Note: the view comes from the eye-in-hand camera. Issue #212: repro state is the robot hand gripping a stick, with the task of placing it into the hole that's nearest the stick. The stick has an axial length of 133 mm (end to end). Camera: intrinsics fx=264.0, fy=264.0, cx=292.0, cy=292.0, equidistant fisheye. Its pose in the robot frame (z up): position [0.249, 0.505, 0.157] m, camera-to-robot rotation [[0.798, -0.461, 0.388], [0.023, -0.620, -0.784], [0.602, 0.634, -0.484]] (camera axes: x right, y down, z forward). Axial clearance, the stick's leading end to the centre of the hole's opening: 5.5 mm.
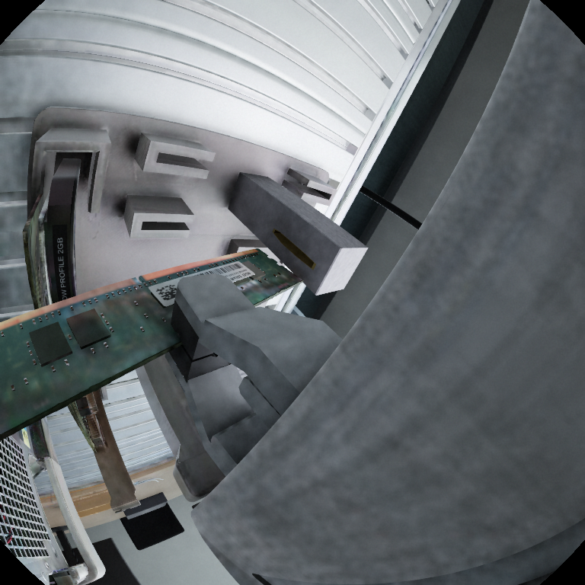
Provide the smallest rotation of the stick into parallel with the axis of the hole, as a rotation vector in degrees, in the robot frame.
[-7, -15, 4]
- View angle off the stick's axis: 33°
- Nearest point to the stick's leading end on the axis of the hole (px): [284, 247]

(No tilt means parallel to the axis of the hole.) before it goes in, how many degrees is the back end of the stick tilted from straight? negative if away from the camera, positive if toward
+16°

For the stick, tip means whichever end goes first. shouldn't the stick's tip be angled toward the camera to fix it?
yes

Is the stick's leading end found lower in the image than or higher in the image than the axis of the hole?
Lower

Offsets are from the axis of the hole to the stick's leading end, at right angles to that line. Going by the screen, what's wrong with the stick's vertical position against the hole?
It's low

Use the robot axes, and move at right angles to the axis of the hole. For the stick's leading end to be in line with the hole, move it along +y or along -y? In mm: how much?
9 mm +y
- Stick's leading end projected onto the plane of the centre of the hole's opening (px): [287, 263]
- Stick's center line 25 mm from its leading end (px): [250, 274]

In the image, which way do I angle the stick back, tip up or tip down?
Tip down

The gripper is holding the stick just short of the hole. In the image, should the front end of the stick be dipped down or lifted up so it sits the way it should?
down

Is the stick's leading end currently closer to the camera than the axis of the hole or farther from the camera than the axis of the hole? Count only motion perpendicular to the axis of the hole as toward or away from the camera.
Farther
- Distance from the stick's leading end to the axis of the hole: 10 mm
